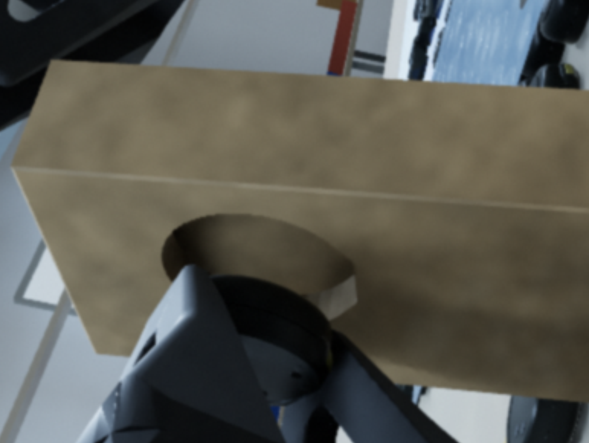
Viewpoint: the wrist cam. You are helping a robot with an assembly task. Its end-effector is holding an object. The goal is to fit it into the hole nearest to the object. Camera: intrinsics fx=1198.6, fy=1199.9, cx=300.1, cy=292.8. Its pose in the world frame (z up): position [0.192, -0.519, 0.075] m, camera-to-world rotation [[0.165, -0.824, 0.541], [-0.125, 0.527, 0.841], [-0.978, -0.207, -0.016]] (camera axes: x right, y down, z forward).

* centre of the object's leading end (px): (256, 304)
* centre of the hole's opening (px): (260, 274)
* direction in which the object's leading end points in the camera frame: [0.21, -0.87, 0.45]
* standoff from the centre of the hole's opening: 6 mm
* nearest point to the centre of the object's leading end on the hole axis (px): (253, 304)
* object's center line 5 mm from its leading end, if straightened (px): (250, 328)
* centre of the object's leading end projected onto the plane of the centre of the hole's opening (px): (262, 274)
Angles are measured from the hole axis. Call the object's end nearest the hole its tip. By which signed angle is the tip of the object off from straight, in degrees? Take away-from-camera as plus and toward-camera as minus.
-6°
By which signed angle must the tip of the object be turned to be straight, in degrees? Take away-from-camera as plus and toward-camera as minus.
+6°
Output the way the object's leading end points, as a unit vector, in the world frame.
[0.99, -0.10, -0.03]
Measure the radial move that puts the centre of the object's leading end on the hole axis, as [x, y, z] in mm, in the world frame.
[0.0, 0.2, 0.4]
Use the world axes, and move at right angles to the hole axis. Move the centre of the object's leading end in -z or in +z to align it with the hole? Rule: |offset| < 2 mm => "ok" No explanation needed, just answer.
ok
